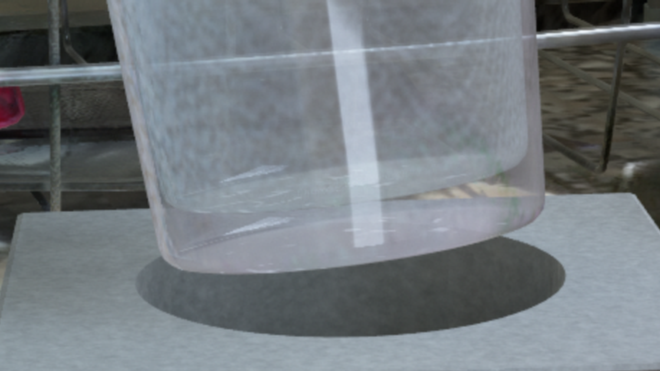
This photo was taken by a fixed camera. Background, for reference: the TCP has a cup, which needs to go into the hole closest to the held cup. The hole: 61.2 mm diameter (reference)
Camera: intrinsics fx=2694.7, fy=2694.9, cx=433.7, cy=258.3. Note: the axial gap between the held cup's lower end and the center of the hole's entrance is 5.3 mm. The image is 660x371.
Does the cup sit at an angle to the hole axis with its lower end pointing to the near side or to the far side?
Near side
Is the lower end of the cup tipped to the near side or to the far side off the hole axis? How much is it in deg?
7° to the near side
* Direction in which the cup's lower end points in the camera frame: [0.12, 0.98, 0.14]
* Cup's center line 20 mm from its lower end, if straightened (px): x=351, y=102
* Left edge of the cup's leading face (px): x=164, y=265
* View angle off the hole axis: 75°
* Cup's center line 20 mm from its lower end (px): x=336, y=101
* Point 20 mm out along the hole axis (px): x=348, y=138
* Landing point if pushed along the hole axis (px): x=355, y=276
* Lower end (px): x=354, y=240
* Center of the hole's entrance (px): x=351, y=275
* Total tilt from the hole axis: 9°
